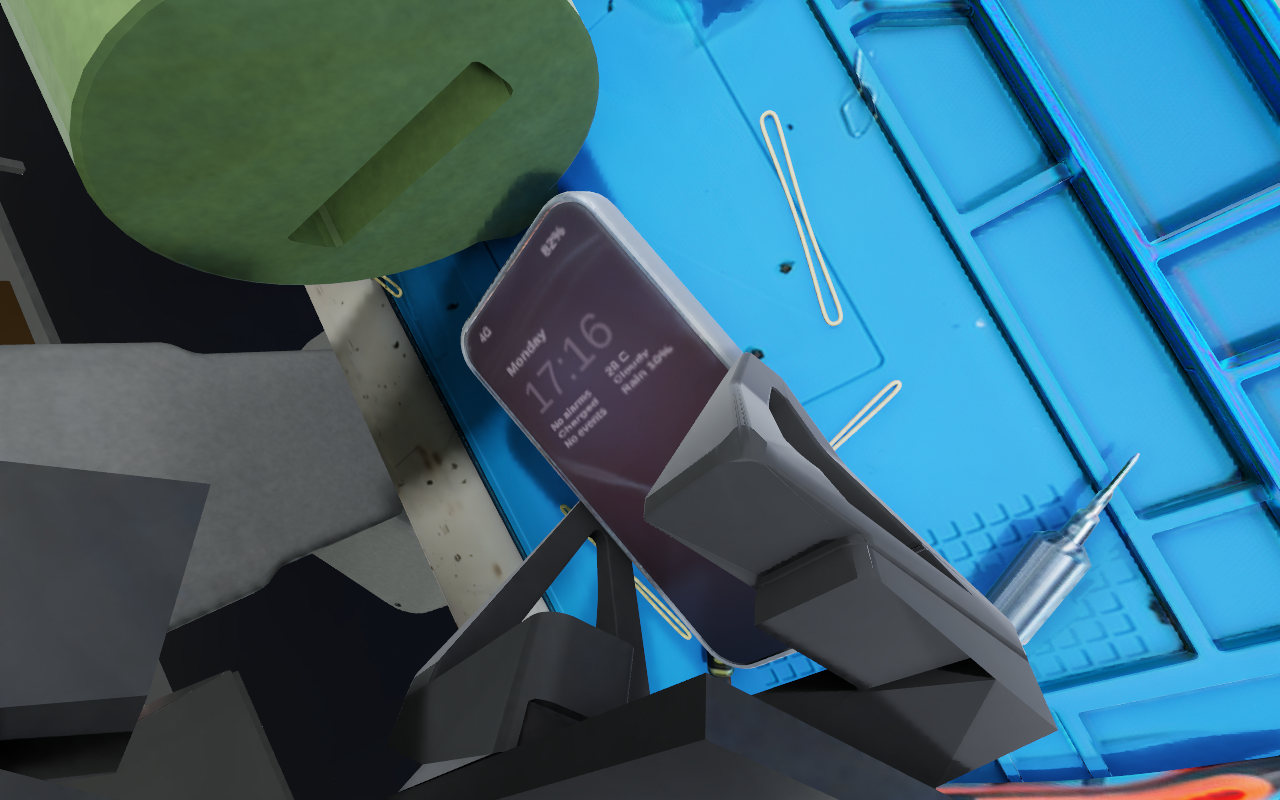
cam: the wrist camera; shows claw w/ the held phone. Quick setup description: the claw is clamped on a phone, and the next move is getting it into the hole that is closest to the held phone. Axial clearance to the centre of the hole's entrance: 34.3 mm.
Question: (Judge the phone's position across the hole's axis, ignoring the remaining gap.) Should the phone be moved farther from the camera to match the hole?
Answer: No
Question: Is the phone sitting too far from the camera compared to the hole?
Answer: Yes
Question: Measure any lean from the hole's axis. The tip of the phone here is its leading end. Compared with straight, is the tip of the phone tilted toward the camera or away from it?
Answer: The tip is tilted 2° away from the camera.
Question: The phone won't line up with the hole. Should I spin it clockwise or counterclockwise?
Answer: Spin it 13° clockwise.
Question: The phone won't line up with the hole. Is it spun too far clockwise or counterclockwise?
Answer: It's spun 13° too far counterclockwise.
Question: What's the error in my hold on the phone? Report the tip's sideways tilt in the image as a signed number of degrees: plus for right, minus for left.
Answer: -14°
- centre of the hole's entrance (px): (396, 168)
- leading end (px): (511, 266)
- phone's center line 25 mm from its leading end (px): (562, 326)
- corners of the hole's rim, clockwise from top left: (284, 240), (476, 58), (518, 90), (338, 249)
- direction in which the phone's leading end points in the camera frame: [-0.65, -0.76, 0.04]
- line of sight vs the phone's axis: 68°
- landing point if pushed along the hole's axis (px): (463, 171)
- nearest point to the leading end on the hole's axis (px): (448, 273)
